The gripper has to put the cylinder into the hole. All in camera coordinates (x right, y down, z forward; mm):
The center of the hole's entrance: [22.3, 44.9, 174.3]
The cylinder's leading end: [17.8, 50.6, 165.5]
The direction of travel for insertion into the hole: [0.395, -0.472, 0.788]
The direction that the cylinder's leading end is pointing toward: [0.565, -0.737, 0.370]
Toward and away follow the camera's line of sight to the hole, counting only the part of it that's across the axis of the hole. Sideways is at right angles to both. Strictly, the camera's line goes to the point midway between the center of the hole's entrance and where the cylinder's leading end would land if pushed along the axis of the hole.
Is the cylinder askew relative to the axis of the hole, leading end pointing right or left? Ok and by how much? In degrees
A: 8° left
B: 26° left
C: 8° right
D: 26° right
C
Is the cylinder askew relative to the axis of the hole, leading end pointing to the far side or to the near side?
Near side
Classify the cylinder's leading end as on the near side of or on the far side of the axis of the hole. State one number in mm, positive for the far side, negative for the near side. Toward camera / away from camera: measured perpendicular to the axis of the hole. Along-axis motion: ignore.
0.4
